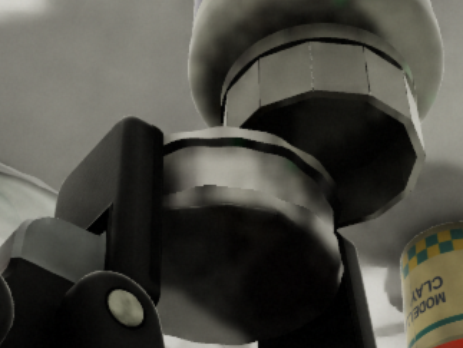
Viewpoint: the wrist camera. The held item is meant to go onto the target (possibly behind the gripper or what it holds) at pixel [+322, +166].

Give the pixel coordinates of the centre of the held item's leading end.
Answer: [223, 211]

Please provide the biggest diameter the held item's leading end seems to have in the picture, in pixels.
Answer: 234 px

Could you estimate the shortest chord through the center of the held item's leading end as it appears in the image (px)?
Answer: 153 px

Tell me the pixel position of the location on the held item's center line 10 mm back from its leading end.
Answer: [221, 257]

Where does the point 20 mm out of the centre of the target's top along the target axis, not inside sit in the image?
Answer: [330, 262]

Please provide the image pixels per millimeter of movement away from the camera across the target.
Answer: 4.2

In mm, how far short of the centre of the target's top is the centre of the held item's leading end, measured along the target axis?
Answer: 3.4 mm

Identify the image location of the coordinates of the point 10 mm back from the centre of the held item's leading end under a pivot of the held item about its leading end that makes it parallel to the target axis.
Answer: [222, 257]

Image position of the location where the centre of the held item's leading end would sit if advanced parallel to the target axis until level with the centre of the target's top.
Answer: [223, 196]

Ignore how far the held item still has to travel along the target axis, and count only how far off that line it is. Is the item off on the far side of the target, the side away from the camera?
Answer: Yes

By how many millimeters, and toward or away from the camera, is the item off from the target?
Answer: 6.8 mm away from the camera.
